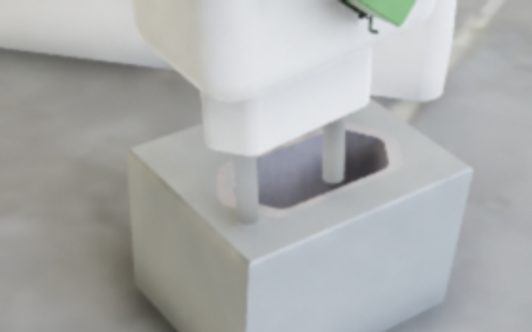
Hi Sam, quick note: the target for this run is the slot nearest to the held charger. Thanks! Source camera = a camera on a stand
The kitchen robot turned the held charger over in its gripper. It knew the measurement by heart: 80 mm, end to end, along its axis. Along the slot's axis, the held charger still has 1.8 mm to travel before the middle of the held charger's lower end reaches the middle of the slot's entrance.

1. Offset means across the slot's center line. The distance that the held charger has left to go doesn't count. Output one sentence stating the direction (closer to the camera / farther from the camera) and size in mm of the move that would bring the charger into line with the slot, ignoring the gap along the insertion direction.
Move it 12.2 mm farther from the camera.
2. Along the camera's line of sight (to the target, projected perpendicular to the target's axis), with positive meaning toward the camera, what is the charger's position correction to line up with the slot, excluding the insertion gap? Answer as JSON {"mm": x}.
{"mm": -12.2}
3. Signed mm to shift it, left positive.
-3.2 mm
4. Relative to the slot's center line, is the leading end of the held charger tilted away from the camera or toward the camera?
away
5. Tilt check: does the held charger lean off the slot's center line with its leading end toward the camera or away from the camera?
away
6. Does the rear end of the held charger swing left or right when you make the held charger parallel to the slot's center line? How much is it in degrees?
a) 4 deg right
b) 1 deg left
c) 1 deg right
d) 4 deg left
a
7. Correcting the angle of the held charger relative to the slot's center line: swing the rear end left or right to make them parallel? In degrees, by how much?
4 deg right
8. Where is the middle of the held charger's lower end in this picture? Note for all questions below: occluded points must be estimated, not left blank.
[291, 196]
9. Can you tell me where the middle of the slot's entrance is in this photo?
[311, 166]
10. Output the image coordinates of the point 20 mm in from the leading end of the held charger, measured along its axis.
[289, 99]
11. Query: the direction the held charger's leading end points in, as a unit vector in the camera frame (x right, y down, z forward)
[0.03, 0.70, 0.71]
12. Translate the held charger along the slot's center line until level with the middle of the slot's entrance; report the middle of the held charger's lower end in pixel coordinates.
[290, 205]
